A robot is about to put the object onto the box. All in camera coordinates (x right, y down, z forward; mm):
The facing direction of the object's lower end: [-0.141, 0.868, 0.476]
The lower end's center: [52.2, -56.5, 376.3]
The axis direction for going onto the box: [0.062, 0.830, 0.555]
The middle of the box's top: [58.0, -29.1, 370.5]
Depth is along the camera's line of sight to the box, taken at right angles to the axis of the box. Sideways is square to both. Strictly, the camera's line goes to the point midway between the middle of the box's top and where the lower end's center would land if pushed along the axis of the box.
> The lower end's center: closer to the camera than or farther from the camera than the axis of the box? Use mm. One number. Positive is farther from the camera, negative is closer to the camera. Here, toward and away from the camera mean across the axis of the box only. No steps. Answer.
19.3

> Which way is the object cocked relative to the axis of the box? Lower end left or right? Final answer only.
Left

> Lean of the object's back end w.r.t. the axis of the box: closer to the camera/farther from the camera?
Farther

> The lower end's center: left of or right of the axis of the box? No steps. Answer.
Left
